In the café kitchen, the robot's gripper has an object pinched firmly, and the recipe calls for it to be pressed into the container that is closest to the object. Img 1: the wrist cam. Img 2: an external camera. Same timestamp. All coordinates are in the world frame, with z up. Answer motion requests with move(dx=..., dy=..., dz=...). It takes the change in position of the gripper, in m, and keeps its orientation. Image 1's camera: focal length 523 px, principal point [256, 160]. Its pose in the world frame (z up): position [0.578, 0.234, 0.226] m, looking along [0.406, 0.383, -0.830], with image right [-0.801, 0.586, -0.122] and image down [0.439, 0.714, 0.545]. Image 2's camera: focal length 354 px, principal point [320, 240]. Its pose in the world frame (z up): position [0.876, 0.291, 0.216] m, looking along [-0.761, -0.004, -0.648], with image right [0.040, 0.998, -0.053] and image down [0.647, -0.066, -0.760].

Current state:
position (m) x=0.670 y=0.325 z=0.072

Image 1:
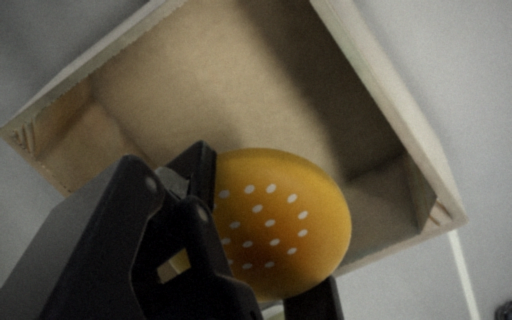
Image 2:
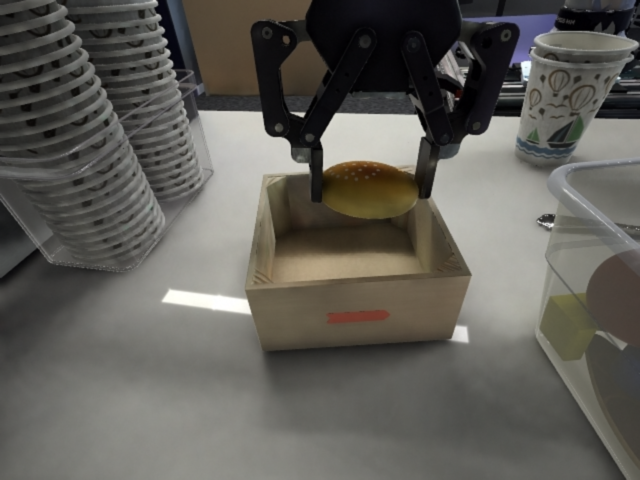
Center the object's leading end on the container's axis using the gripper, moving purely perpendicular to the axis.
move(dx=0.004, dy=-0.015, dz=0.000)
